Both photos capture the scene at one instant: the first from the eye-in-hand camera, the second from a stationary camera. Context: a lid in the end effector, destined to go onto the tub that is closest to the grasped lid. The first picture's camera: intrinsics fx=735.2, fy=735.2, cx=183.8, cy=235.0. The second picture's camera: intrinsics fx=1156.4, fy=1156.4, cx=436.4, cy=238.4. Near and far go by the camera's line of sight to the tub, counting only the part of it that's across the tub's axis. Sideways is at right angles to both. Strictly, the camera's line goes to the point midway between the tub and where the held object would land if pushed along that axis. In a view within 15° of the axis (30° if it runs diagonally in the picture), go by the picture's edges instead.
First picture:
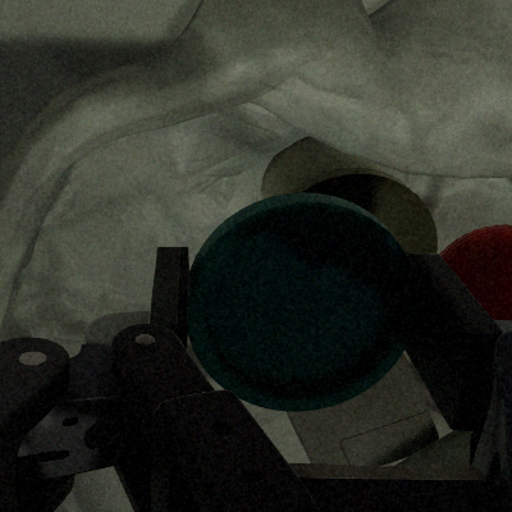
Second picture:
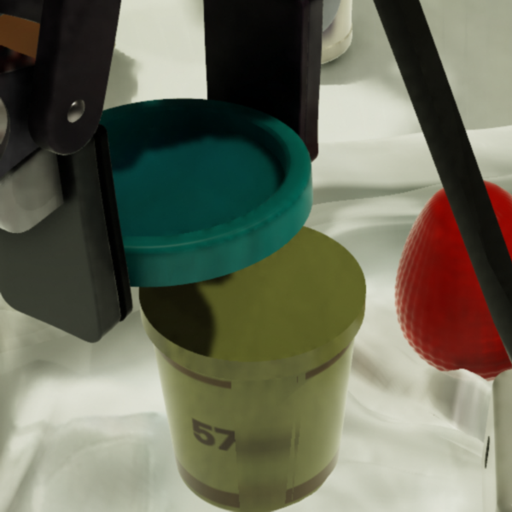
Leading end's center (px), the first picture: [297, 299]
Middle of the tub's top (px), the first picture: [351, 255]
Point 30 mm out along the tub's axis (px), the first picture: [380, 313]
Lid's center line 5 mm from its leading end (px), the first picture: [300, 309]
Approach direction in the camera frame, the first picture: [-0.02, -0.42, 0.91]
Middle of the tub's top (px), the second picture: [254, 284]
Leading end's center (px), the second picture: [171, 201]
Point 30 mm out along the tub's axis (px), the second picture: [251, 162]
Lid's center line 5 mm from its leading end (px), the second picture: [167, 178]
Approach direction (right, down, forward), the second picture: [-0.08, 0.80, 0.60]
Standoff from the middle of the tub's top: 30.9 mm
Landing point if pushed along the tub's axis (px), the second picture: [180, 331]
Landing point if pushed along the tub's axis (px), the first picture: [278, 241]
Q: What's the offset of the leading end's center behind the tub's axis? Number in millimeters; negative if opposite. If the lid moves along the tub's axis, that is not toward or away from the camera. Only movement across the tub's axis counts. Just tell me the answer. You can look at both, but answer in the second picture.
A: -13.4
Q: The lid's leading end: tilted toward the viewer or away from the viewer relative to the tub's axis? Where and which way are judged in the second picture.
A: Toward
